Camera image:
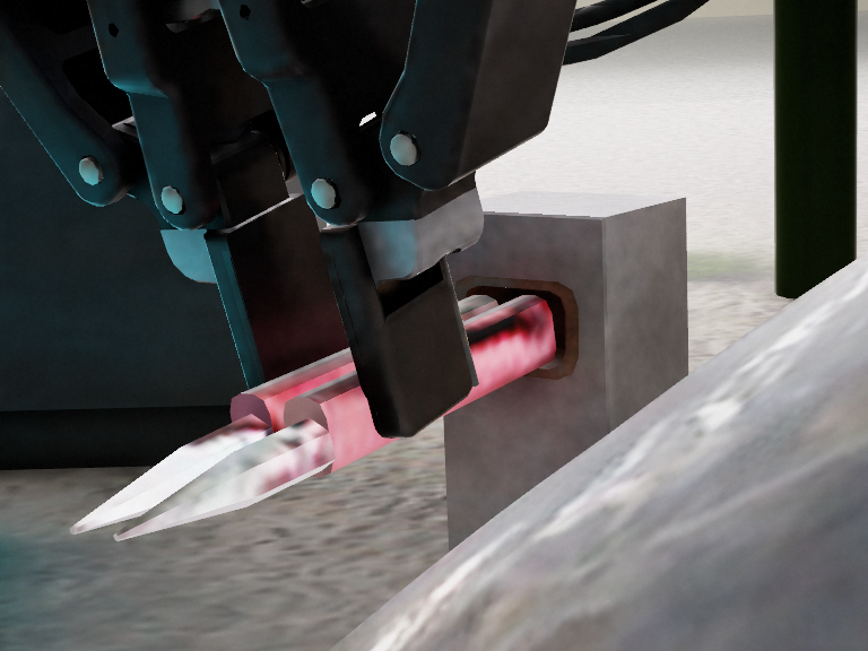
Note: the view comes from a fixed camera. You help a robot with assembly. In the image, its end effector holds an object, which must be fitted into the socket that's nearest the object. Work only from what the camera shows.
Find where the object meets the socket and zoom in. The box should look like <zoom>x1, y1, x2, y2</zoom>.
<zoom>150, 111, 690, 651</zoom>
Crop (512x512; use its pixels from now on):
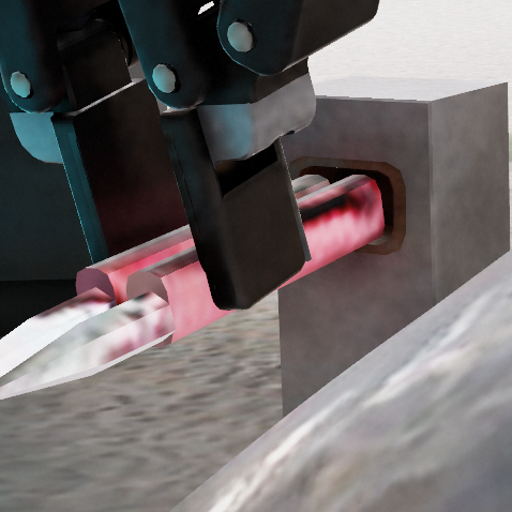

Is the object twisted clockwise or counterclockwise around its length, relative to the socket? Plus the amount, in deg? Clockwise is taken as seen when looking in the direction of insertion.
counterclockwise, 4.7 deg

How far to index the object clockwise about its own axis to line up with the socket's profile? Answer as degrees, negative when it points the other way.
4.7

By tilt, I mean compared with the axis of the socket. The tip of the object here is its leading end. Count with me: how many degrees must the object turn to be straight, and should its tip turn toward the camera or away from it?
5.0 degrees, away from the camera.

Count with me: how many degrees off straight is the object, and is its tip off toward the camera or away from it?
5.0 degrees, toward the camera.

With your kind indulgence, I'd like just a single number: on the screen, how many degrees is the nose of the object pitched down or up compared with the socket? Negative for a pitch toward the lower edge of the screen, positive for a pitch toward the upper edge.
+4.7°

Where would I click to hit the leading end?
x=340, y=207

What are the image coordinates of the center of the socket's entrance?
x=344, y=205

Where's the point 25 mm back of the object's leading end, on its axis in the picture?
x=262, y=243

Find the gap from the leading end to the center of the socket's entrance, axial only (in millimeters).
2 mm

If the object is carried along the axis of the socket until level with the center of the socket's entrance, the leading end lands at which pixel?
x=345, y=205

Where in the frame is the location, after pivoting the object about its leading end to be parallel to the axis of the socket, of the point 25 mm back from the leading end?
x=267, y=230

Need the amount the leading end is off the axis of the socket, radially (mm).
0 mm
